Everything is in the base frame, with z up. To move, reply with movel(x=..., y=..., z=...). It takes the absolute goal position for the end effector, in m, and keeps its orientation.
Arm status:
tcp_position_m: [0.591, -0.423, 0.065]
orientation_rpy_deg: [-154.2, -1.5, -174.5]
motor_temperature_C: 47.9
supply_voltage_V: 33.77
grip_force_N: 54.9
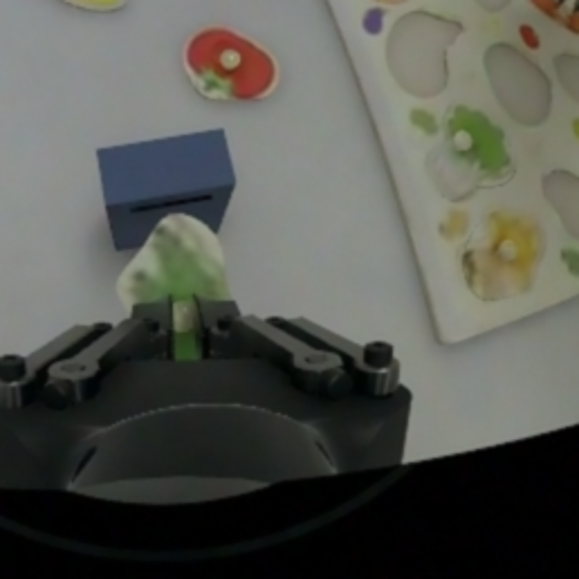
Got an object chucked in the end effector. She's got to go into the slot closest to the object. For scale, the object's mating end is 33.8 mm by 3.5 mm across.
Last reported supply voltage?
33.77 V

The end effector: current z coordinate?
0.065
